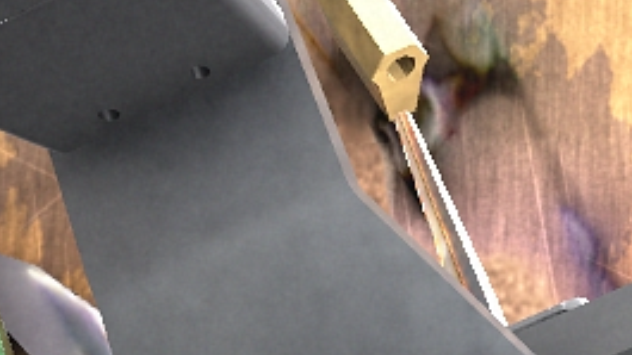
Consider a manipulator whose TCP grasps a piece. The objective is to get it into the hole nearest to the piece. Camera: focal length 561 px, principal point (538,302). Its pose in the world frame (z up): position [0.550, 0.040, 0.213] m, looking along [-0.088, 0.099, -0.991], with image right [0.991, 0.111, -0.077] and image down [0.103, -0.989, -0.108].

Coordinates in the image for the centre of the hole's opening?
(400,68)
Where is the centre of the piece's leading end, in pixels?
(402,117)
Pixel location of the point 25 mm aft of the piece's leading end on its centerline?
(426,178)
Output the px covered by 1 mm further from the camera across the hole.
1.8
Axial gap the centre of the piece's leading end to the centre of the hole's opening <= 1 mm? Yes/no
no
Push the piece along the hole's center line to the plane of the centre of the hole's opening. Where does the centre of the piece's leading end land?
(376,78)
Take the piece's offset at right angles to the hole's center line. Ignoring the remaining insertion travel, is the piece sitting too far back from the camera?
No.
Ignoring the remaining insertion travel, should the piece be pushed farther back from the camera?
Yes.
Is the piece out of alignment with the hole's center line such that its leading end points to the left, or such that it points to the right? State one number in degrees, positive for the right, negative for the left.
11
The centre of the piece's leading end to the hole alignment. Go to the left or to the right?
right
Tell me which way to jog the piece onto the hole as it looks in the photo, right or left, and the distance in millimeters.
Right, 8.8 millimeters
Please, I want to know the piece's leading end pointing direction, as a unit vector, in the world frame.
[-0.49, 0.86, -0.13]
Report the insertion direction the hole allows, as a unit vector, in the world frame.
[-0.65, 0.76, 0.00]
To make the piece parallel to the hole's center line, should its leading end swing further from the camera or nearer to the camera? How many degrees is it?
8 degrees nearer
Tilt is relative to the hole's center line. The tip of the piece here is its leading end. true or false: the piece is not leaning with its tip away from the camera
false
